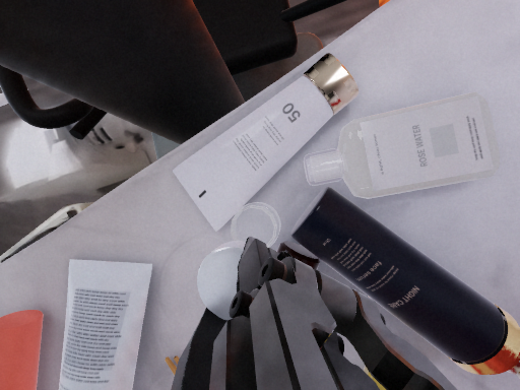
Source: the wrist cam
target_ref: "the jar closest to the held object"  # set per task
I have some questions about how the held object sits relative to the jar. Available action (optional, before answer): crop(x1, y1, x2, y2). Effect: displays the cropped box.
crop(140, 150, 330, 340)
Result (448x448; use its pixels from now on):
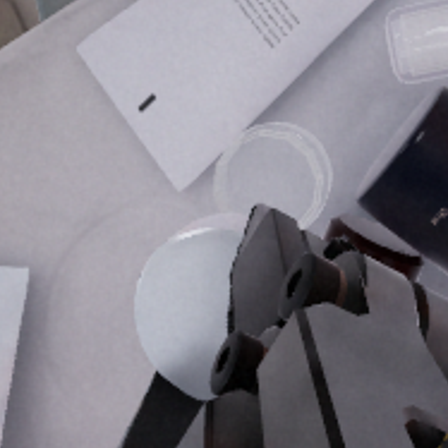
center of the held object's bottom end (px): (233, 293)
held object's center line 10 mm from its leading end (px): (220, 313)
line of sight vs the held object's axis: 26.9°
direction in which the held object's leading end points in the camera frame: [0.18, -0.04, 0.98]
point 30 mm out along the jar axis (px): (242, 205)
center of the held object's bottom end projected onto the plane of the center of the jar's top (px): (264, 248)
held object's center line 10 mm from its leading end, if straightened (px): (221, 311)
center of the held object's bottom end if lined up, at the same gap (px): (235, 211)
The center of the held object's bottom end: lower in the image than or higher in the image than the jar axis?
lower
